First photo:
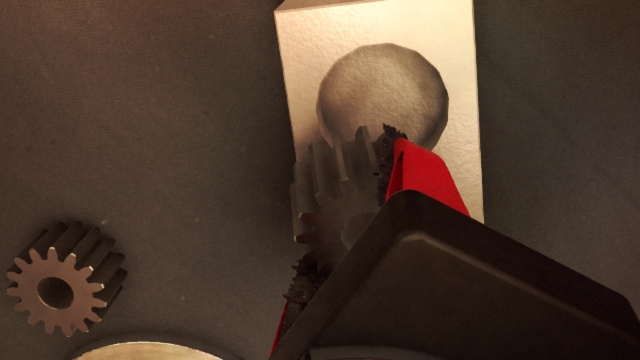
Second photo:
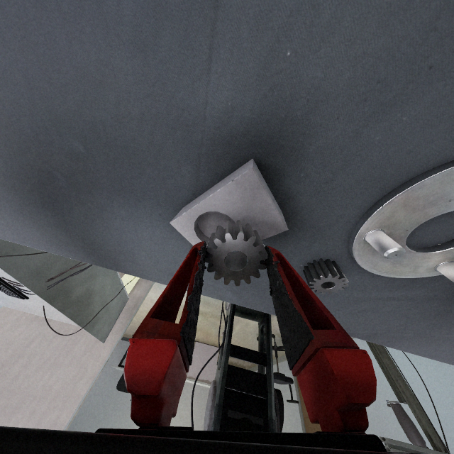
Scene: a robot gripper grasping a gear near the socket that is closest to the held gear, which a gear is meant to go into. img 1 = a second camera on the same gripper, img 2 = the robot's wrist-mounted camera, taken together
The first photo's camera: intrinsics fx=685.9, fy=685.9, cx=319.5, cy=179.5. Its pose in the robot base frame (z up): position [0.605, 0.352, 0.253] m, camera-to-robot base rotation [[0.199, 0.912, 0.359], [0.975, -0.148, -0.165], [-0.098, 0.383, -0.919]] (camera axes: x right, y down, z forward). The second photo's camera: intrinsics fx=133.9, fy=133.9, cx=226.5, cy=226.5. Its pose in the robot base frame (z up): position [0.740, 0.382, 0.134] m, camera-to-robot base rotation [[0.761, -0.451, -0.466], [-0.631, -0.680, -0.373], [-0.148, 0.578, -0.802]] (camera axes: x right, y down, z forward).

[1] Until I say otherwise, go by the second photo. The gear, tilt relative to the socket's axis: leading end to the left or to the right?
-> Left

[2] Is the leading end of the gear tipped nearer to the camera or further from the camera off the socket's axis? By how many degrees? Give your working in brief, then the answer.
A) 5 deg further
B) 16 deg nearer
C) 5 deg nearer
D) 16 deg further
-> If it were straight, the gear would be seen about 43° from end-on
It's seen about 27° from end-on
Its rear end leans 43 - 27 = 16° nearer to the camera, so its leading end points further from the camera
Answer: D

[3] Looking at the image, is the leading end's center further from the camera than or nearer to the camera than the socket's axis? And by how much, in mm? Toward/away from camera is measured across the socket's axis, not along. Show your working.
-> The second photo: leading end at (234, 243), socket at (215, 231)
The first photo: leading end at (356, 181), socket at (381, 109)
Let g be the gap along the axis, d the offset away from the second photo's camera, and s the offset to the right in the second photo
s ≈ 19.2 mm
In the second photo it looks 4.8 mm out along the axis: 0.64 g + 0.76 d - 0.09 s = 4.8
In the first photo it looks 23.3 mm out along the axis: 0.29 g - 0.6 d + 0.75 s = 23.3
Solving: g = 17.7 mm, d = -6.3 mm
Answer: Nearer, 6.3 mm
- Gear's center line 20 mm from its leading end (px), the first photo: (364, 221)
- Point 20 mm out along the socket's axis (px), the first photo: (380, 128)
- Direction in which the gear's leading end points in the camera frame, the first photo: [-0.09, -0.59, 0.80]
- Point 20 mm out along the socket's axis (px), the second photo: (210, 245)
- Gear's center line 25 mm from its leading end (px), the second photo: (236, 261)
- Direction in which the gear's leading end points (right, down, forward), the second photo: [0.02, -0.34, 0.94]
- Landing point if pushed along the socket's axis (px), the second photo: (236, 231)
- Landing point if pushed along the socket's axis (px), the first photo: (358, 161)

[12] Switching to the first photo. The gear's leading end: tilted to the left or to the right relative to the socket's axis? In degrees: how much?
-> Left, 11 deg

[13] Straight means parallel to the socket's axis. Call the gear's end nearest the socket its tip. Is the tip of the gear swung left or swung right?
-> It's swung left.
